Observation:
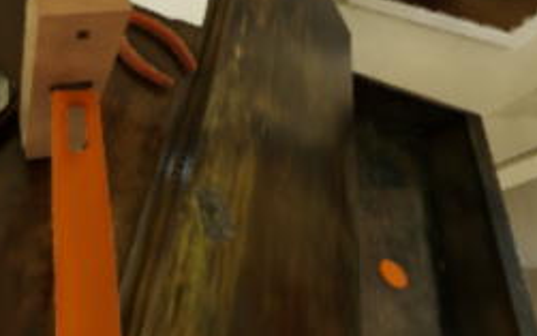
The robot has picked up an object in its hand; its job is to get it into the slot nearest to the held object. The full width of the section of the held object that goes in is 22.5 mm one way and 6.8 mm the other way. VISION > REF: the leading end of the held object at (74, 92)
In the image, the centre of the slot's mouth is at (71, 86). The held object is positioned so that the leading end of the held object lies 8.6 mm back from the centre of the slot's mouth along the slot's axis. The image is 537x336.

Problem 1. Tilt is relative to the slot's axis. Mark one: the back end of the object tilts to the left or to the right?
left
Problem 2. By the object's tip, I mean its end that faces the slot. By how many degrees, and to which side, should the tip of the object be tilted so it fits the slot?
8° to the left
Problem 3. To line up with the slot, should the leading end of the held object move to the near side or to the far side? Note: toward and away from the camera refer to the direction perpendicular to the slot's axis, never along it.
far side
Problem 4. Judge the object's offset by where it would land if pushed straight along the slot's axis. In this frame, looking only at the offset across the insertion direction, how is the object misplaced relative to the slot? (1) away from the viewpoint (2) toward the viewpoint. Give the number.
2
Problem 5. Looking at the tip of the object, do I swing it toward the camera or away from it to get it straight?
Toward
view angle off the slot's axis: 60°
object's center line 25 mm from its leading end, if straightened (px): (85, 141)
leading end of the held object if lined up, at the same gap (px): (74, 101)
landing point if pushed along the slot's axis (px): (70, 77)
